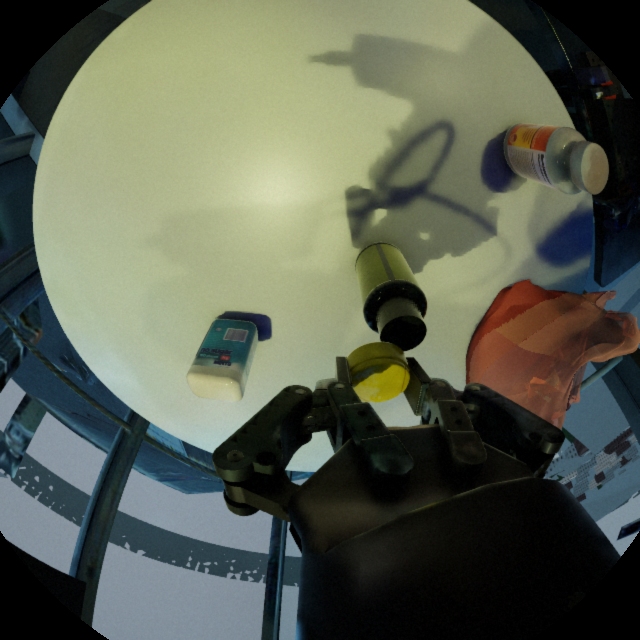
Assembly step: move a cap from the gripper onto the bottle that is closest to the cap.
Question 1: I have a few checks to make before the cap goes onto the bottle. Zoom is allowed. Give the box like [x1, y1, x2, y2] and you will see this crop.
[300, 280, 460, 440]
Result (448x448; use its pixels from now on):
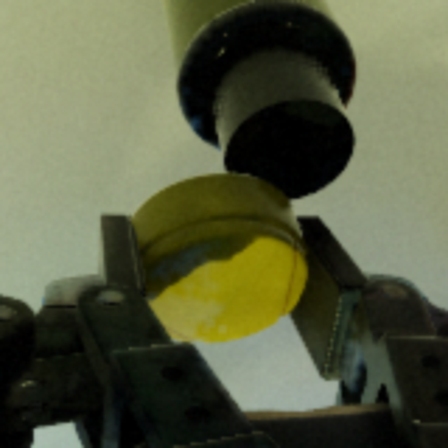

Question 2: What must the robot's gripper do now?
Shift the cap 22.6 mm right and 3.0 mm toward the camera. Then push it straight on.

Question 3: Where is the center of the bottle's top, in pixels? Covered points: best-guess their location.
(290, 153)

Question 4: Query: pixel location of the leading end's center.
(210, 235)

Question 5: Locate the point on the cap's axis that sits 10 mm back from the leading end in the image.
(216, 269)

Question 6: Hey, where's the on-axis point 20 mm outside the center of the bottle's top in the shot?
(308, 212)

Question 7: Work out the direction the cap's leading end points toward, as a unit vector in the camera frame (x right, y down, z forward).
[0.01, -0.62, 0.78]

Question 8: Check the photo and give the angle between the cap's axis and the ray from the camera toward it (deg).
49.0°

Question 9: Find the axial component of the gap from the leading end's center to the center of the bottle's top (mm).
17.2 mm

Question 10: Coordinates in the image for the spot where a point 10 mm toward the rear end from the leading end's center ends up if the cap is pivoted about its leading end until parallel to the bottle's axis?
(215, 269)

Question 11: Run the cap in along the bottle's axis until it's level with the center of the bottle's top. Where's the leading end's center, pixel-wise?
(202, 184)

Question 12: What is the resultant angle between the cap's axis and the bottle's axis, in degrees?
1.0°
